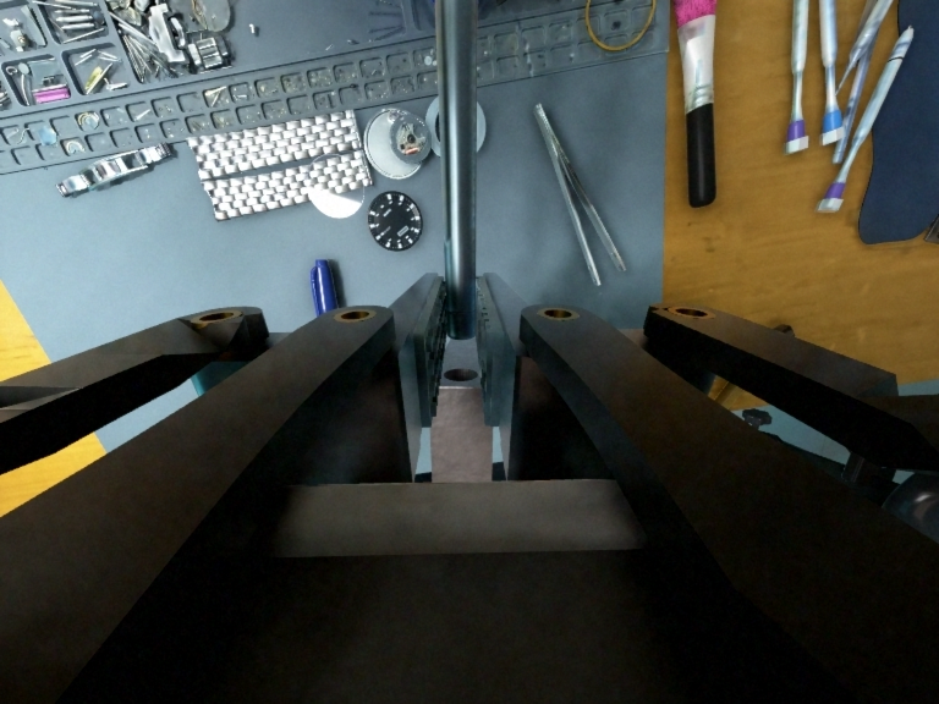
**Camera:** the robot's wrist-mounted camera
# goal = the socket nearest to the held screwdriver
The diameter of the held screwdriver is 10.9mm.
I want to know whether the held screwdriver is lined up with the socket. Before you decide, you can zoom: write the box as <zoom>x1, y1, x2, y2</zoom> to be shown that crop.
<zoom>350, 220, 560, 430</zoom>
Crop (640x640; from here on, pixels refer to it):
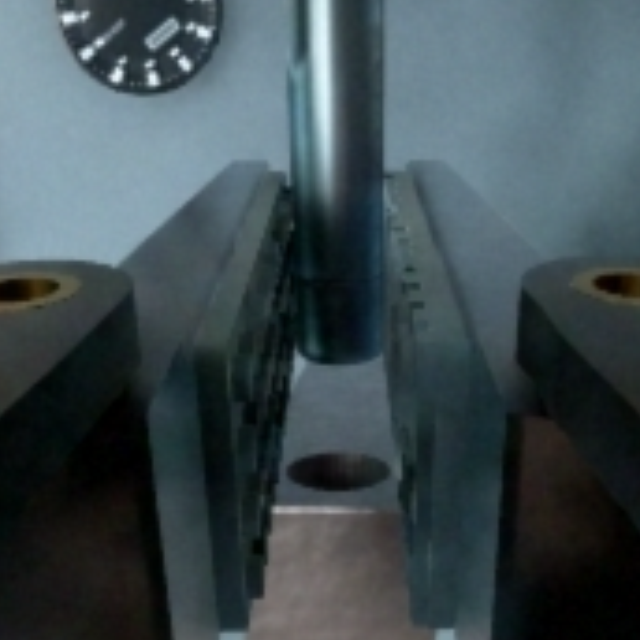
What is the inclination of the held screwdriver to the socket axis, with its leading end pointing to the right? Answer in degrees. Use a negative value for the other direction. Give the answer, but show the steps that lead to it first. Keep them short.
Leading end at (340, 350)
30 mm back along its center line: (336, 101)
If it were straight, that would be at (337, 100)
The difference has a component of 1.7 px to the left
At about 8.74 px/mm, that's 1.7 / 8.74 = 0.2 mm
Its back end leans asin(0.2 / 30) = 0° that way
So: 0
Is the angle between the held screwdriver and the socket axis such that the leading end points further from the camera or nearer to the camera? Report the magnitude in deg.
further, 7 degrees
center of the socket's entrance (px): (338, 470)
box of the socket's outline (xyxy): [285, 452, 390, 491]
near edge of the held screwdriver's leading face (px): (340, 366)
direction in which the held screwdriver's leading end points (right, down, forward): [0.00, 0.91, 0.41]
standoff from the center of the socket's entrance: 16.3 mm
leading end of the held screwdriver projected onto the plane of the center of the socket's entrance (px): (341, 470)
